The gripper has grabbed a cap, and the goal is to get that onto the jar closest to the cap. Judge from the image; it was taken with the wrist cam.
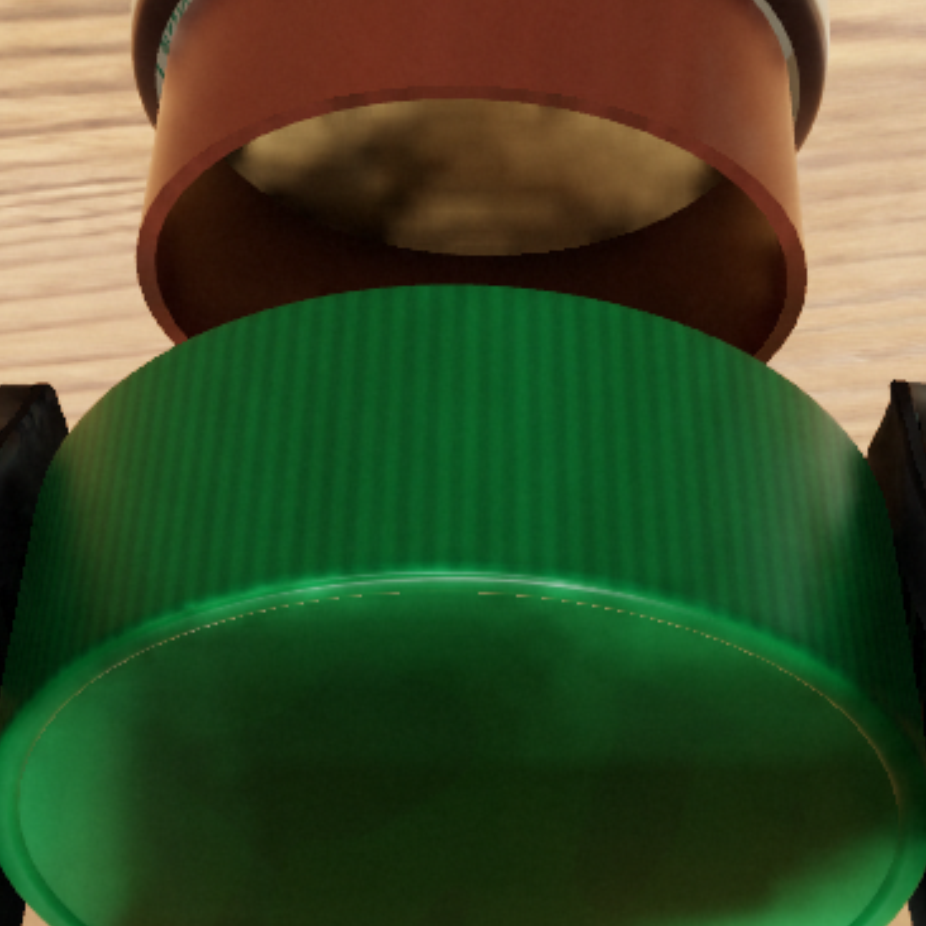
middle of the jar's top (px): [469, 291]
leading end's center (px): [460, 574]
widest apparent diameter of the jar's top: 668 px
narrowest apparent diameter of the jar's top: 359 px
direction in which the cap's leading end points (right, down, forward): [0.03, -0.63, 0.77]
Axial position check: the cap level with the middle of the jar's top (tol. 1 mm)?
no
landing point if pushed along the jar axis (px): [470, 291]
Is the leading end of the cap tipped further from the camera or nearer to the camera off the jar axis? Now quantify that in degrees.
10.4° further
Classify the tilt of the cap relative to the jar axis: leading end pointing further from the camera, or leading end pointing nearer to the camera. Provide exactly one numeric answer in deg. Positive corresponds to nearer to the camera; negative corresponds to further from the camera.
-10.4
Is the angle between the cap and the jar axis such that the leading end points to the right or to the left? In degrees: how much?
0.9° left
